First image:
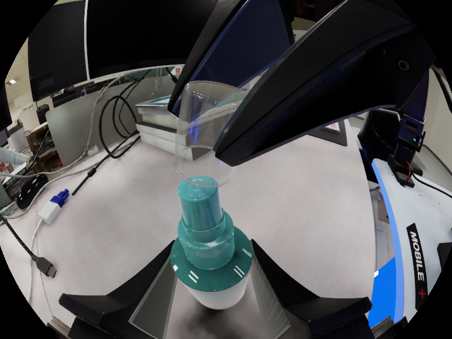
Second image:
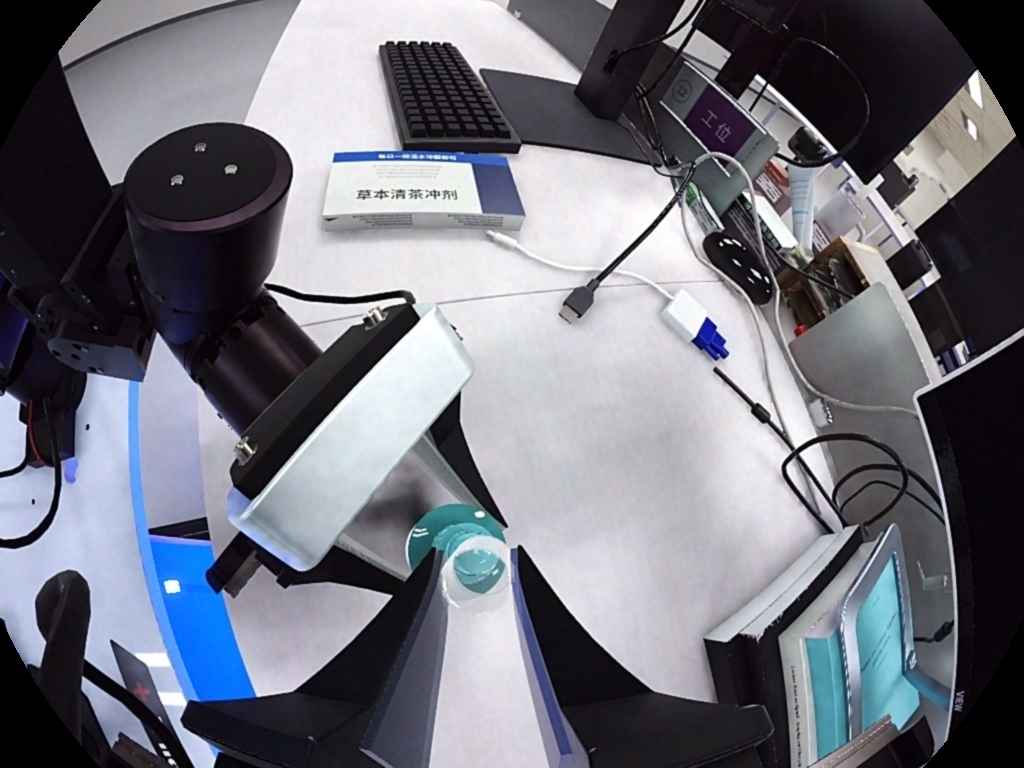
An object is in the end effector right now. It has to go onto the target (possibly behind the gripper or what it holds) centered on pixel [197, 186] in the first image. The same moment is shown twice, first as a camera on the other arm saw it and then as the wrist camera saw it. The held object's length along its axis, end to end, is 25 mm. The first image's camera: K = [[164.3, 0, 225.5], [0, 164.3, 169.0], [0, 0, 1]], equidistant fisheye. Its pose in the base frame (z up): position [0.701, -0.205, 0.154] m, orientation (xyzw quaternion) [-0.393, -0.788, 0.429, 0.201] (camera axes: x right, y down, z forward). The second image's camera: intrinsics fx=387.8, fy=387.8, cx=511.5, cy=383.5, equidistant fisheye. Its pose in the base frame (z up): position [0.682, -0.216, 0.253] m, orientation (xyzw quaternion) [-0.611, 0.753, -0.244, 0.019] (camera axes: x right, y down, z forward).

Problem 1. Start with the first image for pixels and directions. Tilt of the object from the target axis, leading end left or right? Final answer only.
left
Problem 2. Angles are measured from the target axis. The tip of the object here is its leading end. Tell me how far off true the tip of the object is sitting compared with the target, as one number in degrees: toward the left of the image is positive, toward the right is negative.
14°
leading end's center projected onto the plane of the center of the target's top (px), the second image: (479, 564)
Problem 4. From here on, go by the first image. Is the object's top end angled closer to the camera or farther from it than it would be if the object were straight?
It's angled closer to the camera.
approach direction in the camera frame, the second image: [-0.27, 0.39, 0.88]
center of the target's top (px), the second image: (479, 554)
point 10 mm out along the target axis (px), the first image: (193, 161)
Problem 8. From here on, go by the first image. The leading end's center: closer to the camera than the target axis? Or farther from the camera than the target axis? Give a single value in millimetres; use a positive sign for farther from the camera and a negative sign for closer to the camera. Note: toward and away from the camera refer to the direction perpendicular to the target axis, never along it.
+1.6
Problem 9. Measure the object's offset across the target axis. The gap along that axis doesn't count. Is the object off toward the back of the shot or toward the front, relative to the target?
Toward the back
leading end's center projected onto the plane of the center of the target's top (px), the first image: (206, 182)
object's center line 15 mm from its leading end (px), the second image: (479, 575)
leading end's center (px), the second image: (483, 566)
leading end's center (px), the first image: (204, 164)
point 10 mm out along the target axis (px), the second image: (485, 555)
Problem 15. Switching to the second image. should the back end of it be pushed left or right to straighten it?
right
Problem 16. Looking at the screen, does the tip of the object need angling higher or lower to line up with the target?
Lower
